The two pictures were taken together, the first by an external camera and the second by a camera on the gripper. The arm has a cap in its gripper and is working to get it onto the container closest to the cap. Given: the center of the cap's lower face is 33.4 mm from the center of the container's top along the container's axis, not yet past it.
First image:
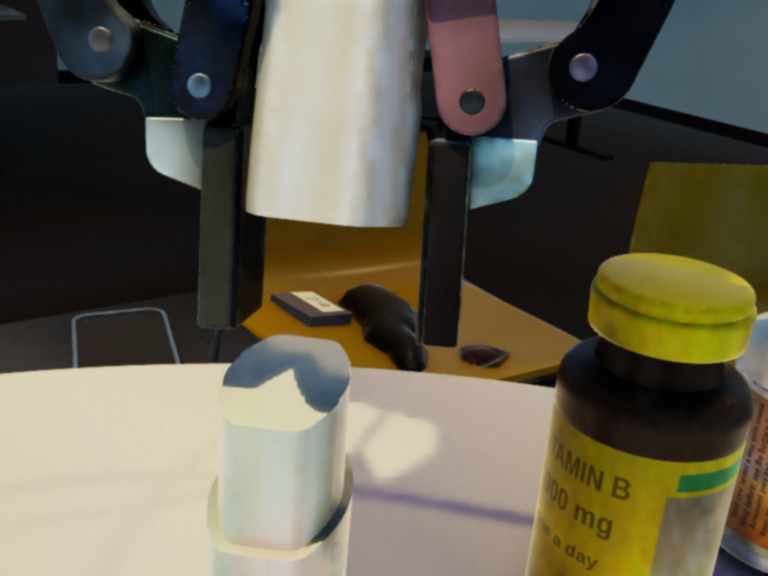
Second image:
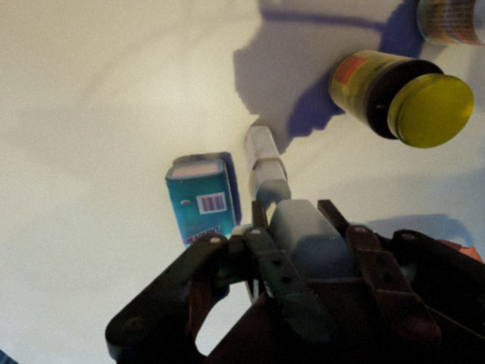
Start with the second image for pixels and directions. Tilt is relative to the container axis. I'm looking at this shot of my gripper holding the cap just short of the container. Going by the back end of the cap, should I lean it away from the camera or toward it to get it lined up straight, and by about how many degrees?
Away from the camera, 15°

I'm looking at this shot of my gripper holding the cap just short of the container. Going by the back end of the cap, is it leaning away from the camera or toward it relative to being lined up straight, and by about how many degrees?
Toward the camera, 15°

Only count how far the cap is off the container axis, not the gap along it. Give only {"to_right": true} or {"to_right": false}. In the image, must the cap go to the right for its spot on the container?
{"to_right": false}

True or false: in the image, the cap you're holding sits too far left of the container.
False

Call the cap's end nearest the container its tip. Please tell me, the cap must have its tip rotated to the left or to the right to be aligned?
To the right.

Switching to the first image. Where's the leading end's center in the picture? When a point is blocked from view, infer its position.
(328, 217)

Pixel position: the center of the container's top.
(288, 376)

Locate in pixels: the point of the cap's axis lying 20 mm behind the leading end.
(339, 108)

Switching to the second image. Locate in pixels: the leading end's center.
(293, 238)

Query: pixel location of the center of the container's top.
(273, 205)

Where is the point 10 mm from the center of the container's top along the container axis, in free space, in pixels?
(275, 214)

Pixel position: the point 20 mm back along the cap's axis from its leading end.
(303, 257)

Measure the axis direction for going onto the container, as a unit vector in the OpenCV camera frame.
[-0.05, -0.50, 0.86]

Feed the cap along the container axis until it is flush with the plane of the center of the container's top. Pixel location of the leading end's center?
(282, 203)

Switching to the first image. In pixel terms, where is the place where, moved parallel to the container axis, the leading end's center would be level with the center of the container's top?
(319, 377)

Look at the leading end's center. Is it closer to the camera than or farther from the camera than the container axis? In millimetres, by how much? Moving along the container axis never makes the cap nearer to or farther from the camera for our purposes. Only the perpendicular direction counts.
0.2 mm farther
